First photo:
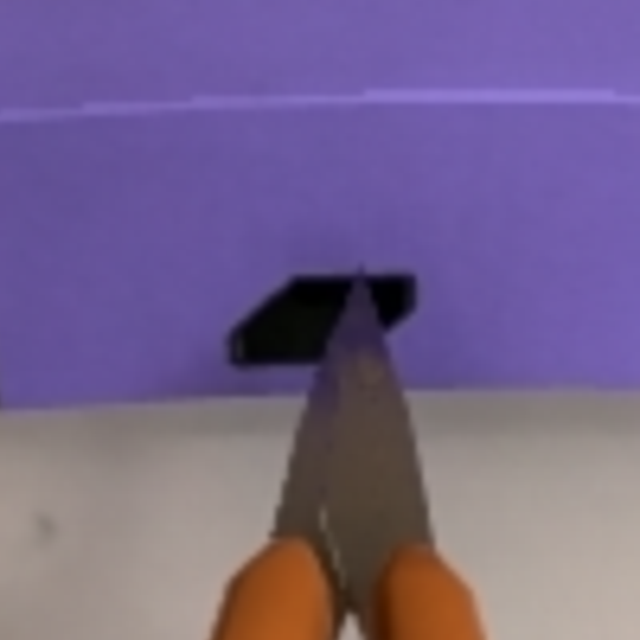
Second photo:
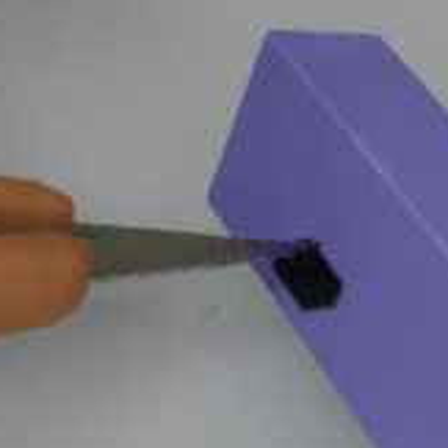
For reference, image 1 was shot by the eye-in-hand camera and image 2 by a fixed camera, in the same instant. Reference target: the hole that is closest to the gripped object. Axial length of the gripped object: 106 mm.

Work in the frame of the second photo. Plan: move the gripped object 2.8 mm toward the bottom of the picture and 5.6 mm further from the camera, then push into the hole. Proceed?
Not yet. Tilt the gripped object's rear end 3.8° toward the bottom of the picture and 4.5° nearer to the camera, pivoting on its leading end. Then make that move, and guide it straight in.
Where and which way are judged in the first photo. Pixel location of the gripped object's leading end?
(357, 268)
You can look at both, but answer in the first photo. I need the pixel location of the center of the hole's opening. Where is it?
(321, 320)
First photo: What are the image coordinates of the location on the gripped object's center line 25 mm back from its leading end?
(351, 560)
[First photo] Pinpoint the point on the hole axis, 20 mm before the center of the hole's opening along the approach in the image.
(347, 541)
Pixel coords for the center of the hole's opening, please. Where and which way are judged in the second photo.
(306, 275)
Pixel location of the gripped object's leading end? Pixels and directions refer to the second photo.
(319, 248)
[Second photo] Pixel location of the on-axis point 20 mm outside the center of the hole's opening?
(142, 292)
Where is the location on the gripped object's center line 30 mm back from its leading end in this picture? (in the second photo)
(40, 253)
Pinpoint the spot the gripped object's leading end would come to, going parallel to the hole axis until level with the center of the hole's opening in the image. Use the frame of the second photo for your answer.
(332, 247)
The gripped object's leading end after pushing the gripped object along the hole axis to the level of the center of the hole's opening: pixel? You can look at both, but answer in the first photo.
(355, 252)
